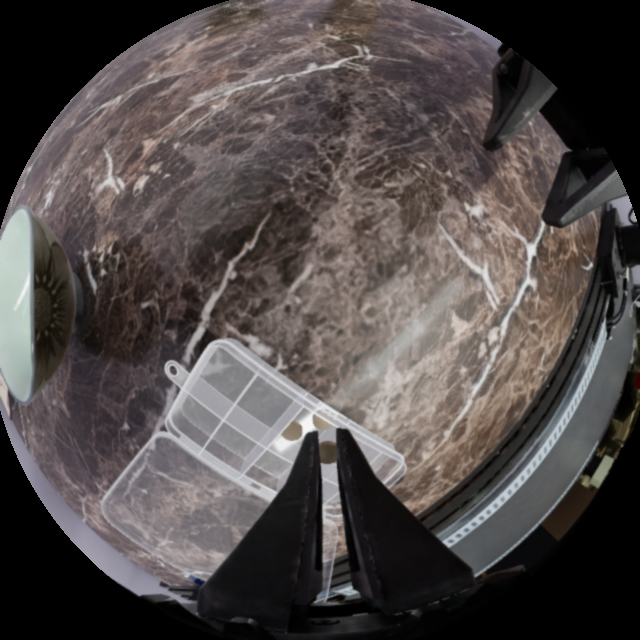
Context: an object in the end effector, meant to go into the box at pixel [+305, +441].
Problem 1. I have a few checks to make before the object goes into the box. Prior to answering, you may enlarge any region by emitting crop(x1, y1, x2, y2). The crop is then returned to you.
crop(240, 320, 430, 510)
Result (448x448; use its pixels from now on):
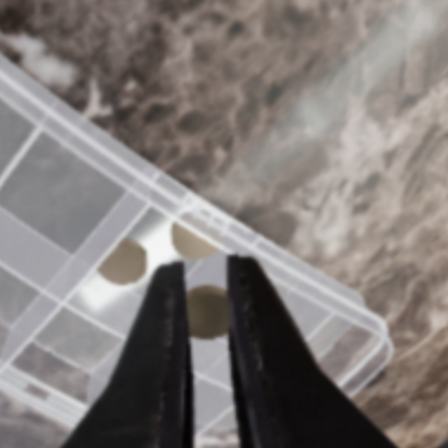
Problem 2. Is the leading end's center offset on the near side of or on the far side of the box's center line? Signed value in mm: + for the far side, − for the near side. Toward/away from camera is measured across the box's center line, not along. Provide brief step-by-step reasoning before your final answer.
Leading end at (206, 305), box at (155, 287)
Gap along the axis ≈ 3.4 mm
Pushed straight in, it lands at (204, 295)
Its miss has a component of 13.0 px to the far side
Scale that way ≈ 3.81 px/mm
Offset = 13.0 / 3.81 = 3.4 mm
=> 3.4
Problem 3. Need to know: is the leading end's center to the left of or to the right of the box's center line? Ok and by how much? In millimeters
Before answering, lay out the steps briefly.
Leading end at (206, 305), box at (155, 287)
Gap along the axis ≈ 3.4 mm
Pushed straight in, it lands at (204, 295)
Its miss has a component of 48.5 px right
Scale that way ≈ 4.91 px/mm
Offset = 48.5 / 4.91 = 9.9 mm
=> 9.9 mm right
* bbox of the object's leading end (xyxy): [177, 281, 236, 327]
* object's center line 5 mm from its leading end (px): (207, 319)
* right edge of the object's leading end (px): (236, 302)
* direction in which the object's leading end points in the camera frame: [-0.01, -0.05, 1.00]
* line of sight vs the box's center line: 35°
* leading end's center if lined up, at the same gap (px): (155, 296)
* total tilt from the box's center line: 4°
